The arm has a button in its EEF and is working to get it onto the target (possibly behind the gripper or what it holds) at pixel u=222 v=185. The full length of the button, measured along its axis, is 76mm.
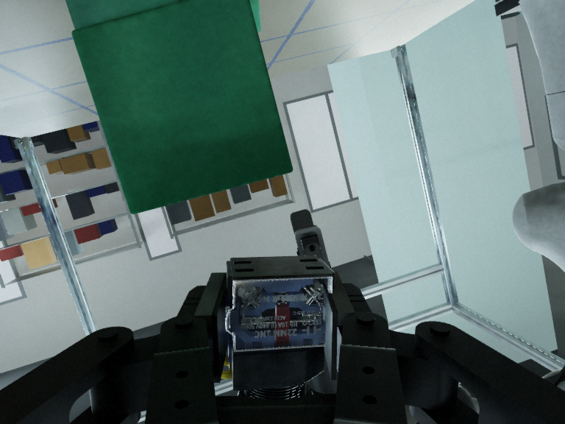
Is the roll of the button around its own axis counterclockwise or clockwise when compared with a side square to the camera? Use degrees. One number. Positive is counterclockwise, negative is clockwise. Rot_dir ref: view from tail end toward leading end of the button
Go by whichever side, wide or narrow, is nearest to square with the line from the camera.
-8

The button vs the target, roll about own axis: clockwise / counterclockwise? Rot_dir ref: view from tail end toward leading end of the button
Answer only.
Clockwise

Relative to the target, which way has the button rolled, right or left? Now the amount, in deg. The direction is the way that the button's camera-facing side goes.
Right, 7 deg

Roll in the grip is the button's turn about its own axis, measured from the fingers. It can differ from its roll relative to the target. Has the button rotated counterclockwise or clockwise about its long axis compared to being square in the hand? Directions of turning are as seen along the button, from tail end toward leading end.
Clockwise

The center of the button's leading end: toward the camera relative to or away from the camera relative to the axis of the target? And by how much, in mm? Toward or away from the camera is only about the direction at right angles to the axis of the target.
Hard to tell from this view: probably between 14.0 mm toward and 7.0 mm away. I'd look again from closer, or from another side.

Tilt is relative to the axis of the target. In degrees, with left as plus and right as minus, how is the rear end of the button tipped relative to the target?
+15°

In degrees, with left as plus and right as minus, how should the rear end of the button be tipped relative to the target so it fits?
-15°
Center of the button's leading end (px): (277, 265)
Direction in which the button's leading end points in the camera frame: [0.01, -0.99, -0.13]
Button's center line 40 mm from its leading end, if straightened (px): (306, 369)
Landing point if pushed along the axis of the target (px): (253, 177)
